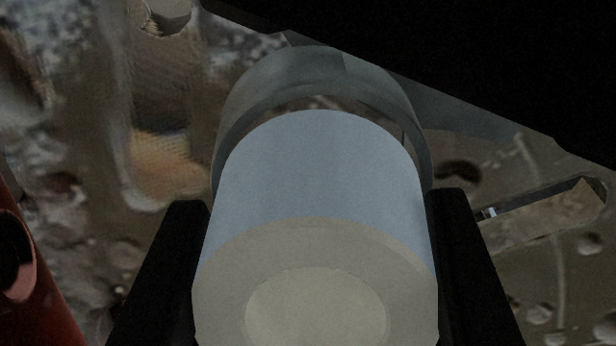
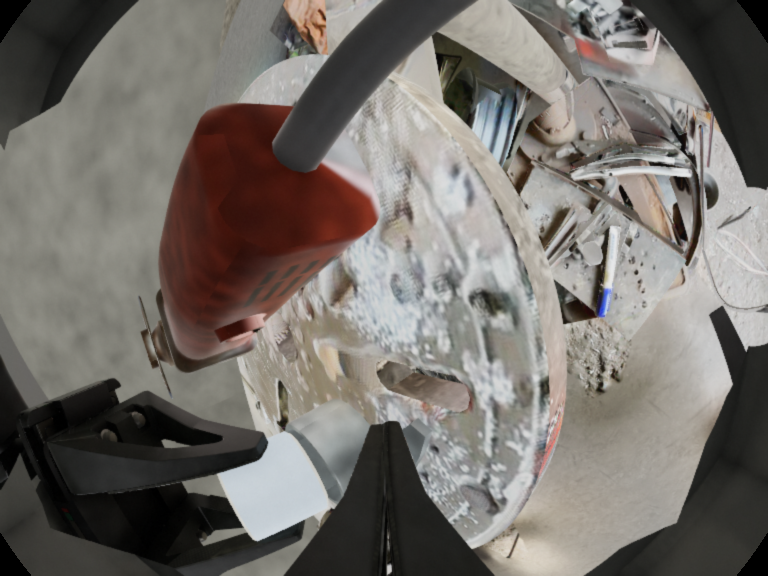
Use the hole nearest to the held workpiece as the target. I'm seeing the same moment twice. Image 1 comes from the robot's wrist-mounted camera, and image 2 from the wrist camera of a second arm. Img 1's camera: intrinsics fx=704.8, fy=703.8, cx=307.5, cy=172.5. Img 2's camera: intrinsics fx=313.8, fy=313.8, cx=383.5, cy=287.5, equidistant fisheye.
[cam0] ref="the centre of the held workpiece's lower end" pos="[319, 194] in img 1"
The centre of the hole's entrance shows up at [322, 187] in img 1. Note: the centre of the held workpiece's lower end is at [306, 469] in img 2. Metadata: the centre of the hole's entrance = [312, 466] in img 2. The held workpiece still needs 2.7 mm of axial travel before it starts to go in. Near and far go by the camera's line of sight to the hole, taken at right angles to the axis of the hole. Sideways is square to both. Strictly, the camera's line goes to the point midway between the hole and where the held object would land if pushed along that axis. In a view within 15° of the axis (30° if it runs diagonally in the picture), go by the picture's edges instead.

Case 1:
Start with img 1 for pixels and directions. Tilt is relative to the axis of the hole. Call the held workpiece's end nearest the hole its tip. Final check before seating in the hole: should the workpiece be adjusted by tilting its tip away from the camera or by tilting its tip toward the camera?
It should be adjusted by tilting its tip 4.1° away from the camera.
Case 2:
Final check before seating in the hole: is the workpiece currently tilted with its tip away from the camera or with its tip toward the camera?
It is tilted with its tip 4.1° toward the camera.
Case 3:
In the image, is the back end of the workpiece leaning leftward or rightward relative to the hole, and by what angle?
Leftward, 4.2°
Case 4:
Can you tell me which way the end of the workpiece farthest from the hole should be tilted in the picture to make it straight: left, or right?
Right
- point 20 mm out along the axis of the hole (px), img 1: [329, 250]
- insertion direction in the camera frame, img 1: [-0.03, -0.46, 0.89]
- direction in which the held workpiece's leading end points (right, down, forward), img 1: [0.03, -0.53, 0.85]
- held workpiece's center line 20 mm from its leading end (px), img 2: [261, 489]
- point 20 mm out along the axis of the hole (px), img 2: [270, 491]
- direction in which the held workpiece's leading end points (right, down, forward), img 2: [0.78, -0.22, 0.59]
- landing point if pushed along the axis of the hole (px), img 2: [312, 465]
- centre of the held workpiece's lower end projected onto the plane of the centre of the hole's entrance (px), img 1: [319, 186]
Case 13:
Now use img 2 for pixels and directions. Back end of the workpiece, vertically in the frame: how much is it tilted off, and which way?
5.6°, up
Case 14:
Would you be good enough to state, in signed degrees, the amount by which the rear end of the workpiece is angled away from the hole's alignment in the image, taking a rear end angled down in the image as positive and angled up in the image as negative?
-5.6°
